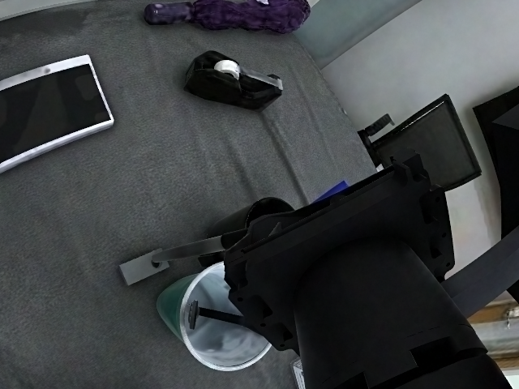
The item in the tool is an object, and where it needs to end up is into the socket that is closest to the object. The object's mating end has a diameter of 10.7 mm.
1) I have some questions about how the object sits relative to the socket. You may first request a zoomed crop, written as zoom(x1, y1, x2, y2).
zoom(110, 210, 210, 310)
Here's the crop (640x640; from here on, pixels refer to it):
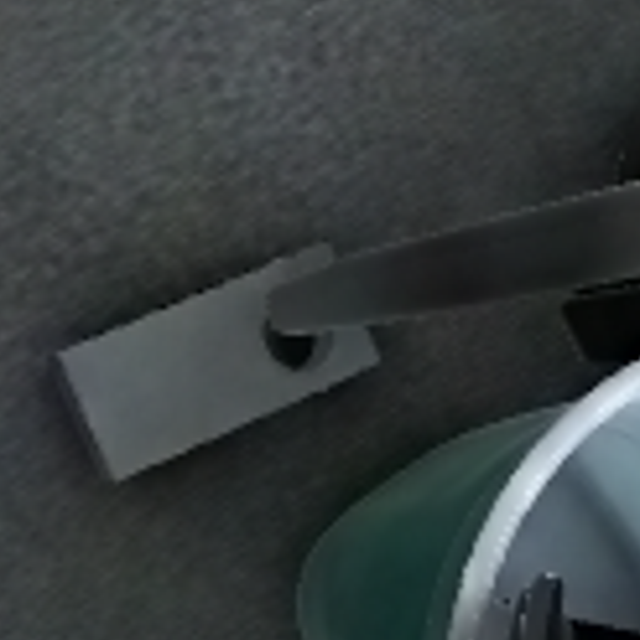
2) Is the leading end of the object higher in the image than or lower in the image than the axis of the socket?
higher
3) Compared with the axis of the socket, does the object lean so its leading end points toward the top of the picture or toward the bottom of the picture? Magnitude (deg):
down, 7°
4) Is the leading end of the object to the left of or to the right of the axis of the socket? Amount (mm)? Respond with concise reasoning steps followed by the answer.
Leading end at (283, 310), socket at (298, 332)
Gap along the axis ≈ 10.3 mm
Pushed straight in, it lands at (270, 313)
Its miss has a component of 29.8 px to the left
Scale that way ≈ 5.47 px/mm
Offset = 29.8 / 5.47 = 5.4 mm
Final answer: left, 5.4 mm
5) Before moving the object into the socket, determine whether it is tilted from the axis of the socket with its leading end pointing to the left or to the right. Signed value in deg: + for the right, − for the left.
-19
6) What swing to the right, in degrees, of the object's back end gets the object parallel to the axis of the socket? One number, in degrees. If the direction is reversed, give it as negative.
-19
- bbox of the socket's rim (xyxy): [262, 295, 334, 370]
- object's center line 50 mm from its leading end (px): (465, 261)
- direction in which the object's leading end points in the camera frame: [-0.81, 0.31, 0.50]
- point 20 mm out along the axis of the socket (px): (327, 326)
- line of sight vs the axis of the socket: 14°
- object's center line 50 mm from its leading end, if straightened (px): (363, 289)
